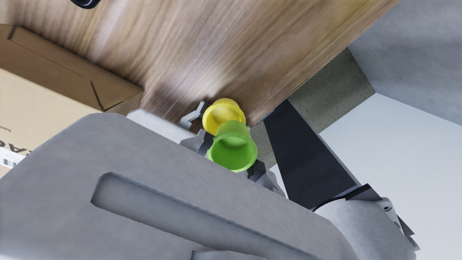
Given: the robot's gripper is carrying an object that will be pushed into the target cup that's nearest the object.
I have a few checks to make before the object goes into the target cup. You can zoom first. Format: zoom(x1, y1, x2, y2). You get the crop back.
zoom(180, 80, 280, 180)
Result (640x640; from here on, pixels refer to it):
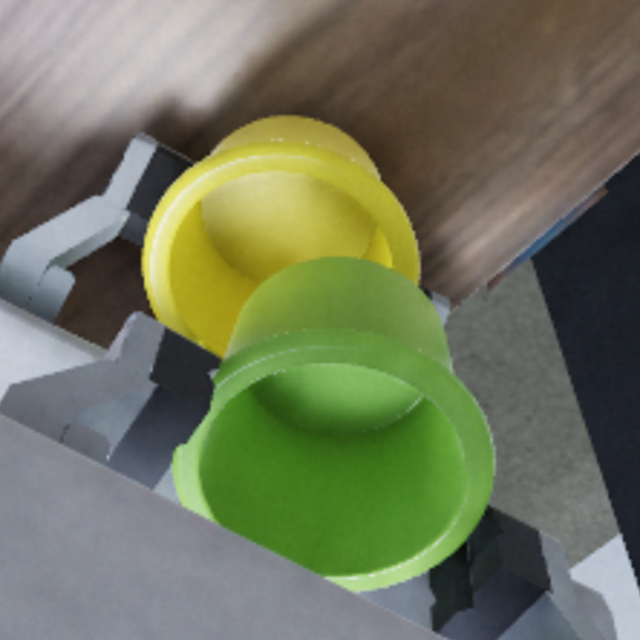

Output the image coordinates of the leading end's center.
(339, 350)

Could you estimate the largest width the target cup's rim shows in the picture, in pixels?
226 px

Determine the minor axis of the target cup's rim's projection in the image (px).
198 px

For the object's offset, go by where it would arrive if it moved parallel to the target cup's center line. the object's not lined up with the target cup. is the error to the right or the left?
to the right

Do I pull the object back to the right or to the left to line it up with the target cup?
left

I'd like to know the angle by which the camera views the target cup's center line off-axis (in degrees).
27°

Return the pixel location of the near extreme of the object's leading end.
(348, 255)

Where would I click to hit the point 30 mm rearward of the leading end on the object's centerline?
(333, 448)

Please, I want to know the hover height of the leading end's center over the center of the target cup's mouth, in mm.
18 mm

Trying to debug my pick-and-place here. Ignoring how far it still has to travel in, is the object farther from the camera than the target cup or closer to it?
Farther

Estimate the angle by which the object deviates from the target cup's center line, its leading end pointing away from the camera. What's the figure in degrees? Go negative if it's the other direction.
-1

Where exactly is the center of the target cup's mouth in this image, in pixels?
(280, 277)

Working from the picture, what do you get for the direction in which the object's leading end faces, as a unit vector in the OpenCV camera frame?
[0.04, -0.50, 0.86]

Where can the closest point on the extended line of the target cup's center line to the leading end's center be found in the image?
(274, 321)

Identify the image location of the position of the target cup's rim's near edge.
(286, 171)

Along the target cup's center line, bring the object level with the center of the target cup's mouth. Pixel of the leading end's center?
(340, 304)
